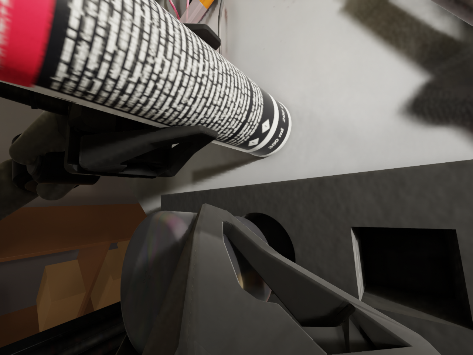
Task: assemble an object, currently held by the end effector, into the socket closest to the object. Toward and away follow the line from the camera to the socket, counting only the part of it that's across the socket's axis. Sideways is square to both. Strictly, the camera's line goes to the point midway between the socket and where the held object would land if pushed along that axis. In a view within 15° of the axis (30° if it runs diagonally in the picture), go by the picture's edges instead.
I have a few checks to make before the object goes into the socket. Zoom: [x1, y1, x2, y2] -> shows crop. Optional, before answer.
[110, 65, 400, 355]
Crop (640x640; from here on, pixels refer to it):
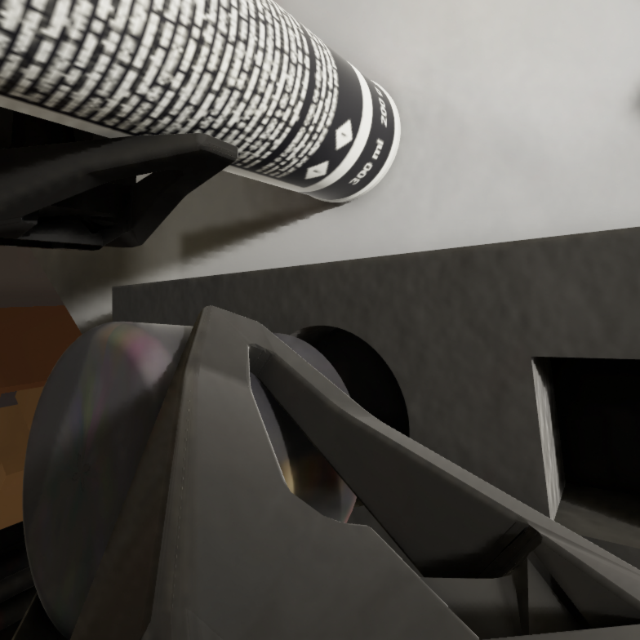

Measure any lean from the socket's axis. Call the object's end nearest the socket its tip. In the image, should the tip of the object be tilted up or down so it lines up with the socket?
up

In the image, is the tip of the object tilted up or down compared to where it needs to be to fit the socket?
down

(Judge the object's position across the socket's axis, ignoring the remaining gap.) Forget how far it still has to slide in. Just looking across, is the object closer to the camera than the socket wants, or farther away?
closer

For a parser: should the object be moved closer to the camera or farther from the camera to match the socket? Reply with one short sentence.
It should be moved farther from the camera.

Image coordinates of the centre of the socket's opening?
x=325, y=413

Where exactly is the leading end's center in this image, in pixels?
x=269, y=438

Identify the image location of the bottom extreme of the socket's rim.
x=362, y=505

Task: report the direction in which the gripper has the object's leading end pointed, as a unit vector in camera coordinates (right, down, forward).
[0.64, 0.20, 0.74]

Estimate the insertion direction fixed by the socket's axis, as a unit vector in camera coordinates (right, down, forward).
[0.61, 0.07, 0.79]

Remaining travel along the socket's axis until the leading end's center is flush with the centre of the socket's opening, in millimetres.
32 mm

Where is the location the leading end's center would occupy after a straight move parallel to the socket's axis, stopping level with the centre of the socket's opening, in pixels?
x=333, y=411

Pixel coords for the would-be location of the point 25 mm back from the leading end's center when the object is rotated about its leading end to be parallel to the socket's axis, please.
x=196, y=469
